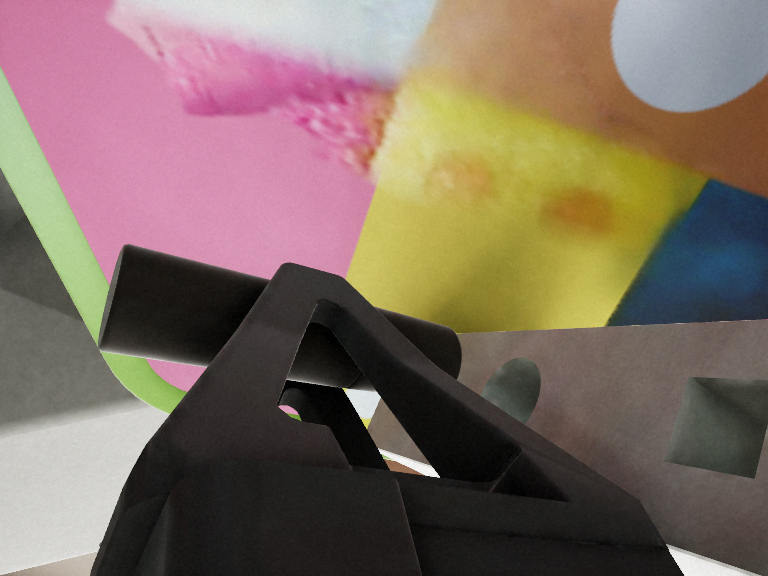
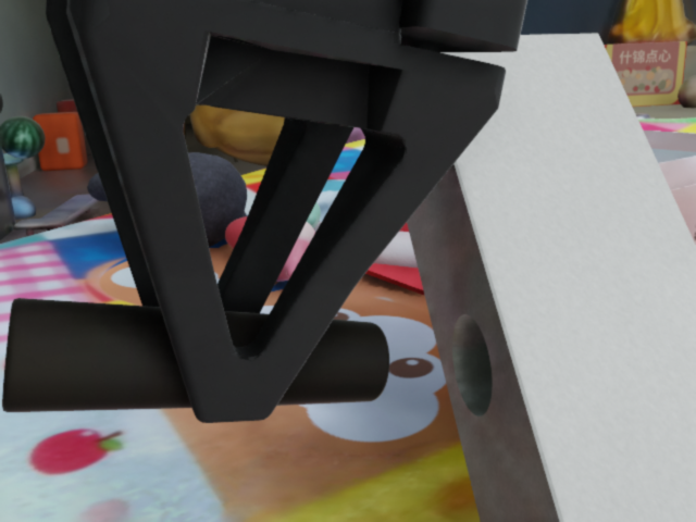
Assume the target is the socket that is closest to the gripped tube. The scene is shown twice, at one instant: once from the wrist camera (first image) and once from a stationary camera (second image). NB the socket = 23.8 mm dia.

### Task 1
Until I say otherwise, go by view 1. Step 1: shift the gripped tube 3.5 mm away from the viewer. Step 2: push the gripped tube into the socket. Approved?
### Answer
No. Swing the gripped tube's back end 15° toward the top of the picture and 6° away from the viewer, pivoting on its leading end. Then make that move, and guide it straight in.
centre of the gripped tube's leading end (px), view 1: (441, 363)
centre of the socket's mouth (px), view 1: (506, 398)
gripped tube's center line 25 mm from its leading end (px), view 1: (348, 344)
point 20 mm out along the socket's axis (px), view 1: (447, 364)
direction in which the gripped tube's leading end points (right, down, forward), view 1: [0.87, 0.22, 0.44]
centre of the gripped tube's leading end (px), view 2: (372, 361)
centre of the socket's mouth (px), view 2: (470, 364)
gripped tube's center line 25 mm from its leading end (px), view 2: (267, 359)
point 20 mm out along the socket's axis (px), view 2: (389, 375)
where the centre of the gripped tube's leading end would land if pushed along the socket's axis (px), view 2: (468, 349)
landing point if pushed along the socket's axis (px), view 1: (513, 404)
